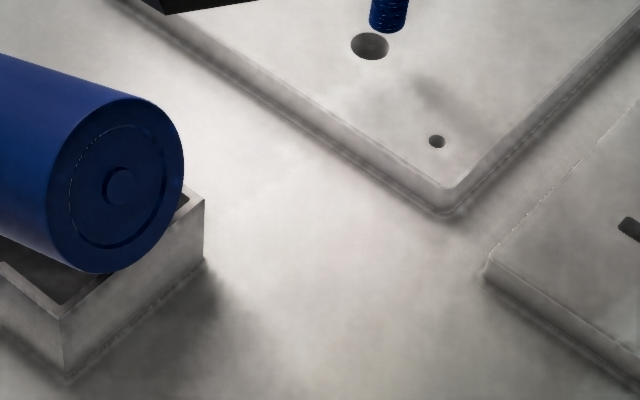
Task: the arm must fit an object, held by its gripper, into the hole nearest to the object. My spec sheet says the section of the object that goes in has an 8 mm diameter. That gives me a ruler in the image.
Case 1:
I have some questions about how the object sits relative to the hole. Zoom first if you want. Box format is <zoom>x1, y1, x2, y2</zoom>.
<zoom>330, 0, 450, 120</zoom>
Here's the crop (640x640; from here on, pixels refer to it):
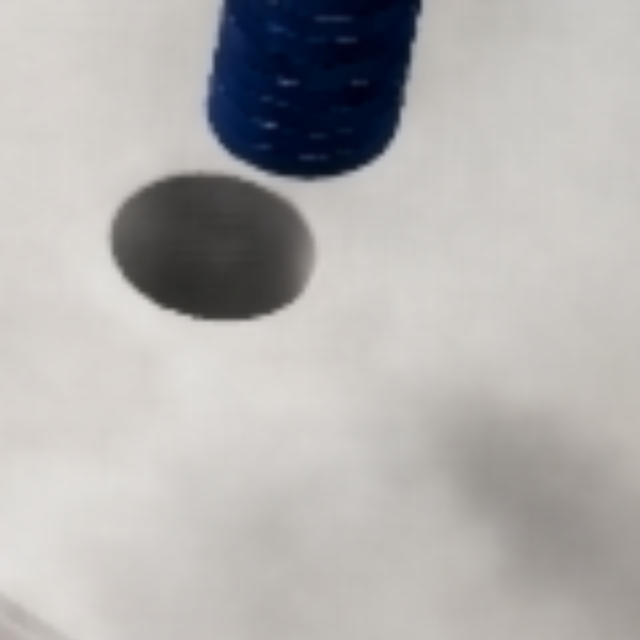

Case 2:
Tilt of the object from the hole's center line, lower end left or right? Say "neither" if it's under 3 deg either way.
neither

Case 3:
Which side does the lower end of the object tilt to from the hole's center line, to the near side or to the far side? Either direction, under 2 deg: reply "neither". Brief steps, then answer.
If it were straight, the object would be seen about 48° from end-on
It's seen about 48° from end-on
Its rear end leans 48 - 48 = 0°
So: neither

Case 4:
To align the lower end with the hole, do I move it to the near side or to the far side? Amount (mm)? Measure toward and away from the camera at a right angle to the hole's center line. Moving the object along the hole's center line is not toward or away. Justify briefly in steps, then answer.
Lower end at (301, 118), hole at (214, 245)
Gap along the axis ≈ 10.4 mm
Pushed straight in, it lands at (271, 295)
Its miss has a component of 40.3 px to the near side
Scale that way ≈ 16.03 px/mm
Offset = 40.3 / 16.03 = 2.5 mm
So: Far side, 2.5 mm
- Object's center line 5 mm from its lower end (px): (317, 29)
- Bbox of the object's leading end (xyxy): [206, 53, 397, 184]
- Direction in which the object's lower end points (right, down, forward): [-0.09, 0.63, 0.77]
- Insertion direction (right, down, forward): [-0.09, 0.63, 0.77]
